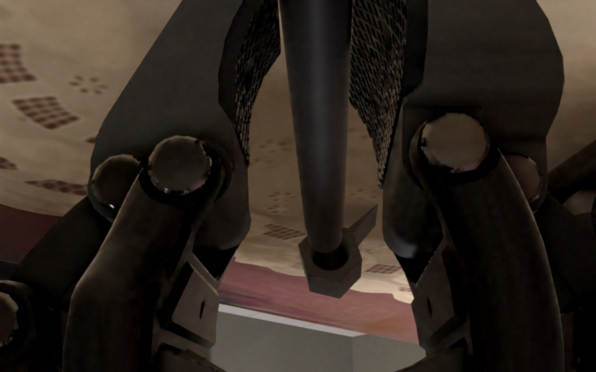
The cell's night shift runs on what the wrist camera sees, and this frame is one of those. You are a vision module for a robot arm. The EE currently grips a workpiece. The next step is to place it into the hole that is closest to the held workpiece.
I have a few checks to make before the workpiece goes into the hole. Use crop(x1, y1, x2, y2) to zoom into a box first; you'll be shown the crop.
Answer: crop(270, 180, 420, 330)
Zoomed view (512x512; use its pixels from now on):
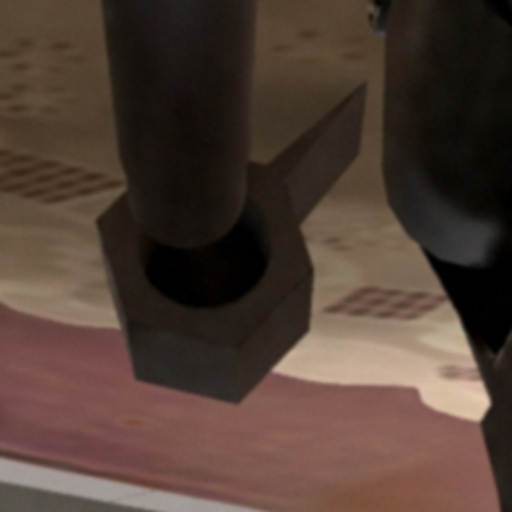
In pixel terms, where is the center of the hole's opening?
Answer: [204, 243]
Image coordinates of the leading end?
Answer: [186, 193]
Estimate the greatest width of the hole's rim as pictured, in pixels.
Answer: 135 px
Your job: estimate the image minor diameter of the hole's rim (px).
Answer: 128 px
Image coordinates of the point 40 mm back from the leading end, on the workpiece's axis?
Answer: [181, 60]
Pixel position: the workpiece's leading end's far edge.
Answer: [182, 138]
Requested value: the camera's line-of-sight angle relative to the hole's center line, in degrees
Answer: 17.9 degrees
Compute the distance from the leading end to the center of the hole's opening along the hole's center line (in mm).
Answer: 25.6 mm
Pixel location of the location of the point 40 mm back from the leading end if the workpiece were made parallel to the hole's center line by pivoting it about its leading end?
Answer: [175, 54]
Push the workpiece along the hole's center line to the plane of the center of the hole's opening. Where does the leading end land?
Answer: [191, 264]
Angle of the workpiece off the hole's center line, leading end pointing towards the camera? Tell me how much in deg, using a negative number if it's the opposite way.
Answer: -1.0
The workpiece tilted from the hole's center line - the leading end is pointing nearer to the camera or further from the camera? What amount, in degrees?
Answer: Further, 1.0 degrees
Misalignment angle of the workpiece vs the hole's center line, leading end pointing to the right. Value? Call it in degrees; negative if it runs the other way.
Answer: -0.7
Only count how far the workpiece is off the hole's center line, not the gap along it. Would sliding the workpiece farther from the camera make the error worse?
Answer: No
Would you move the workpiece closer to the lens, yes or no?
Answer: No
